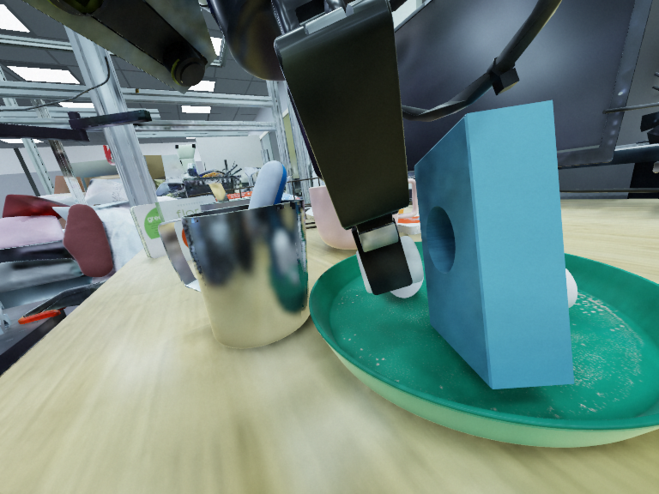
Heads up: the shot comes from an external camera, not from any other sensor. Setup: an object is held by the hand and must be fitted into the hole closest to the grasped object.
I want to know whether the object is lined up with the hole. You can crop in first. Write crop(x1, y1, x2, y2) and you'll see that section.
crop(320, 150, 470, 300)
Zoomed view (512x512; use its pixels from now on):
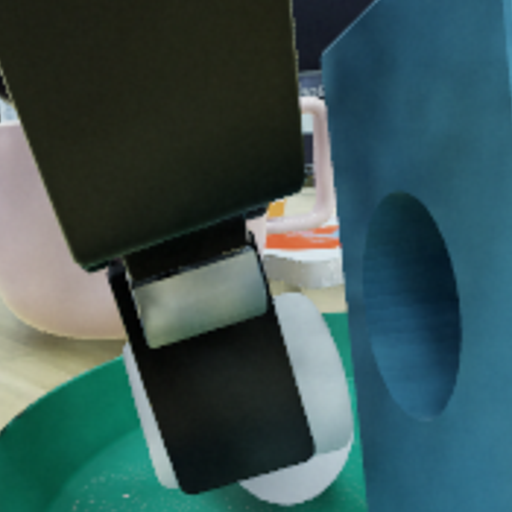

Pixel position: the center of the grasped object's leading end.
(325, 367)

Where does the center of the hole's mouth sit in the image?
(405, 306)

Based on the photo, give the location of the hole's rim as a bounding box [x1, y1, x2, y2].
[363, 191, 461, 420]

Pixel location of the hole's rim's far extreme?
(365, 314)

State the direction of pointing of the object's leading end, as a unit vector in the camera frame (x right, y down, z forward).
[0.96, -0.27, -0.12]

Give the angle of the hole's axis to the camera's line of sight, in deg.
69

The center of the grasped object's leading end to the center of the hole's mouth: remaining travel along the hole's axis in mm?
4 mm

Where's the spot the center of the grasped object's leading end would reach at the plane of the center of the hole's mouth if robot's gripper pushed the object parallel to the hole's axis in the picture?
(351, 364)

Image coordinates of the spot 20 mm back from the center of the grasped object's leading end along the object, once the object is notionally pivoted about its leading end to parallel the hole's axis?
(207, 380)

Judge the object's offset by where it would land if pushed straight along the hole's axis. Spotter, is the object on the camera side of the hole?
No

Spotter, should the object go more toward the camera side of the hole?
Yes

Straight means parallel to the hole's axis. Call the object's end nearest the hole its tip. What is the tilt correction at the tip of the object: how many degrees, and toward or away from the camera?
3° away from the camera

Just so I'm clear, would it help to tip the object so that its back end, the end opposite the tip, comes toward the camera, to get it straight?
Yes

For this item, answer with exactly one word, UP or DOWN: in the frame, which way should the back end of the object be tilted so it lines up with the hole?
UP

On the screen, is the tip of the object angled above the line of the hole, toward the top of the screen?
Yes

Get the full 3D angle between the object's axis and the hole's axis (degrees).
9
